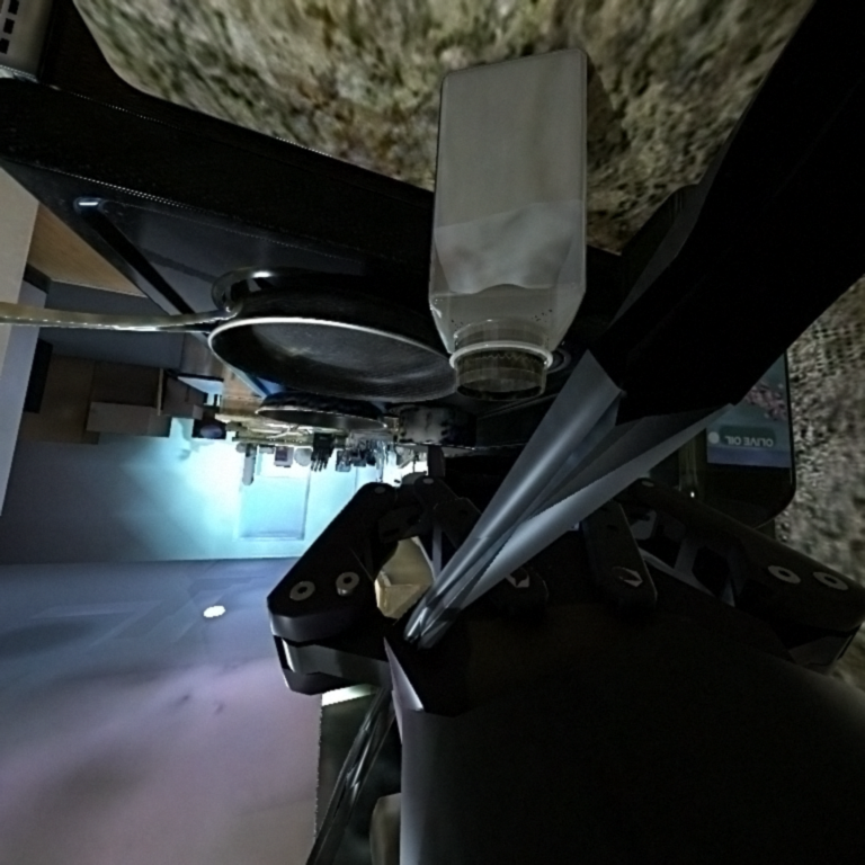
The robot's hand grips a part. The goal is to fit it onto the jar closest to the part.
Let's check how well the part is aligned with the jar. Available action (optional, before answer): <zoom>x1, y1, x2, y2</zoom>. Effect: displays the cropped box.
<zoom>380, 320, 590, 530</zoom>
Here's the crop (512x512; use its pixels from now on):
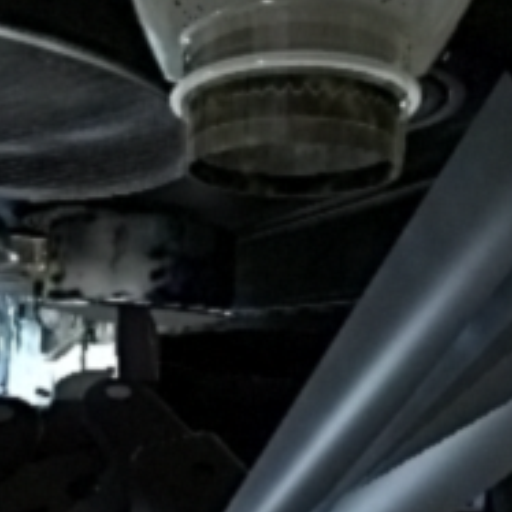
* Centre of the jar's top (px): [289, 173]
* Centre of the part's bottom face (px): [279, 350]
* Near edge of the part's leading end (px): [278, 380]
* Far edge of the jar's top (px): [288, 196]
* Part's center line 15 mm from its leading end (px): [277, 422]
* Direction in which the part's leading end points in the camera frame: [0.00, -1.00, -0.09]
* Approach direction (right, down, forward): [0.06, -0.99, 0.11]
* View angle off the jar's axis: 76°
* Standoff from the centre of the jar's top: 40.5 mm
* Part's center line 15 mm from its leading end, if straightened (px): [276, 425]
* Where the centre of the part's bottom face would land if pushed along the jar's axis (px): [286, 154]
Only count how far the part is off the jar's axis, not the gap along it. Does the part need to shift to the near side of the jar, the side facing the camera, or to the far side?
far
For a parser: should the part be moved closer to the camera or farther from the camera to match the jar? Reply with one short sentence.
It should be moved farther from the camera.
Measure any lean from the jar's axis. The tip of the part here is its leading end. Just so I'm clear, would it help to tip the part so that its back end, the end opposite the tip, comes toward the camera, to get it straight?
Yes
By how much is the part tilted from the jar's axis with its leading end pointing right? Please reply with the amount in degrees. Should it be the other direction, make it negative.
-1
